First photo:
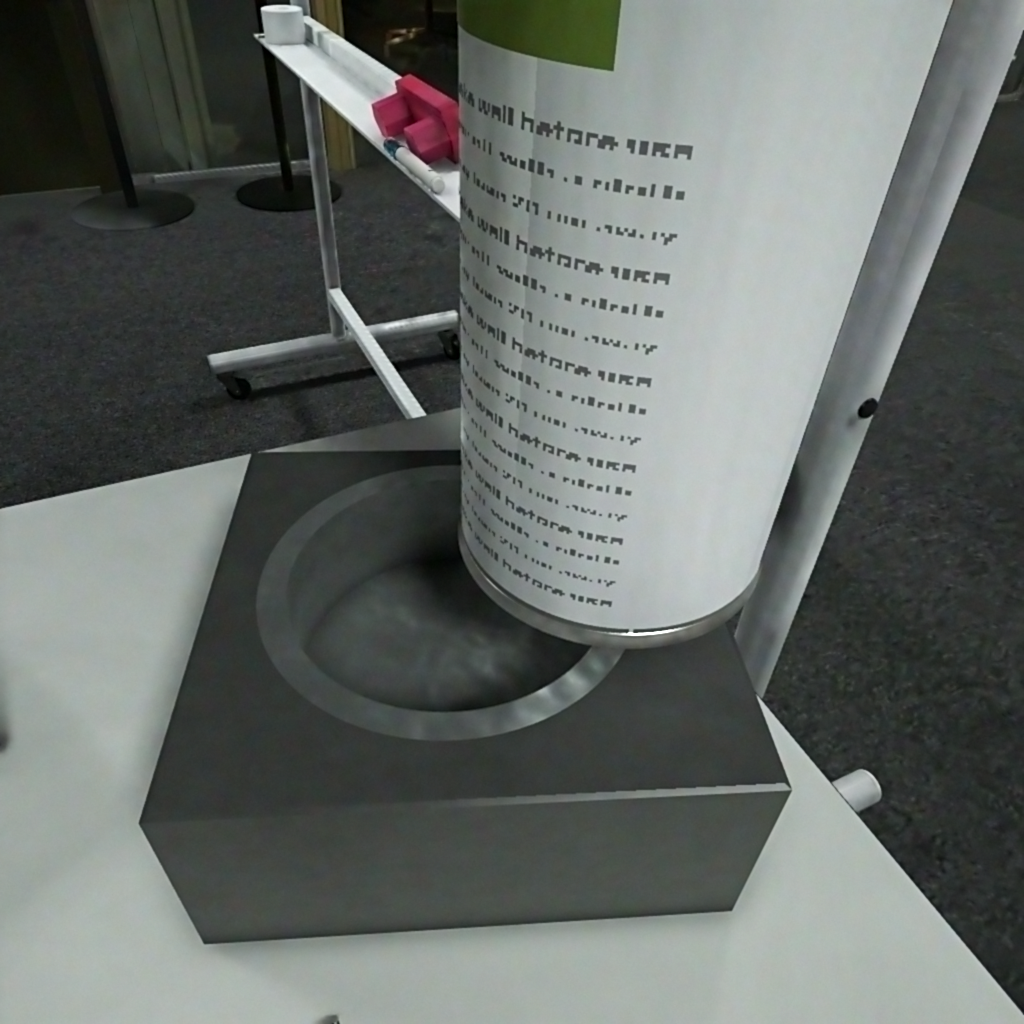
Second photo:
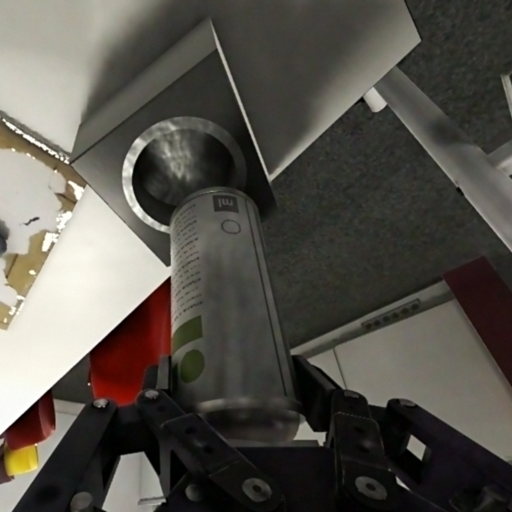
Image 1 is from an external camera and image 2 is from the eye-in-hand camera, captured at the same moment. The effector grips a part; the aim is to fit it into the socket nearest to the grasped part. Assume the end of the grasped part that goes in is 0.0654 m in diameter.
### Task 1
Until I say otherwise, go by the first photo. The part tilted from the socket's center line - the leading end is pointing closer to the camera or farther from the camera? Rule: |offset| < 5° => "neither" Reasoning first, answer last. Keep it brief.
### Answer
If it were straight, the part would be seen about 49° from end-on
It's seen about 48° from end-on
Its back end leans 49 - 48 = 1° closer to the camera, so its leading end points farther from the camera
=> neither
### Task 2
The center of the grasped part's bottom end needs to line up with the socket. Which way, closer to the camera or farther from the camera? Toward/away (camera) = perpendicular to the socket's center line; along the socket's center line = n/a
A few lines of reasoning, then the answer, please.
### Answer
The first photo: leading end at x=608, y=530, socket at x=450, y=577
The second photo: leading end at x=214, y=228, socket at x=184, y=186
Let g be the gap along the axis, d the offset away from the first photo's camera, and s the offset to the right in the first photo
s ≈ 33.7 mm
In the first photo it looks 9.2 mm out along the axis: 0.71 g + 0.7 d - 0.1 s = 9.2
In the second photo it looks 19.6 mm across the axis (right is positive): 0.94 d + 0.34 s = 19.6
Solving: g = 9.2 mm, d = 8.7 mm
=> Closer
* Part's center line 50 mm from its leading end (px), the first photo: x=641, y=321
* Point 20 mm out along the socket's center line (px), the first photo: x=448, y=507
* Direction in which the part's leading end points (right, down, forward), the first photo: [-0.04, 0.75, 0.66]
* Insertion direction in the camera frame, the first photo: [-0.03, 0.76, 0.65]
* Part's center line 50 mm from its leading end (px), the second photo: x=220, y=280
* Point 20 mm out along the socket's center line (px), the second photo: x=185, y=205
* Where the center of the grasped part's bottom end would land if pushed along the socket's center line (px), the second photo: x=213, y=219
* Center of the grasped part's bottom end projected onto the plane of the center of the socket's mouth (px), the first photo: x=603, y=561
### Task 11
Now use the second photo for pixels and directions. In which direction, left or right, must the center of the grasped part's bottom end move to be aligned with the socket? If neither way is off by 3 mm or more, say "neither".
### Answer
Left
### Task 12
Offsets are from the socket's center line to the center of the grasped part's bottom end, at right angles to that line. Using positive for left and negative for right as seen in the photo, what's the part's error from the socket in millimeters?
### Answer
-17.5 mm
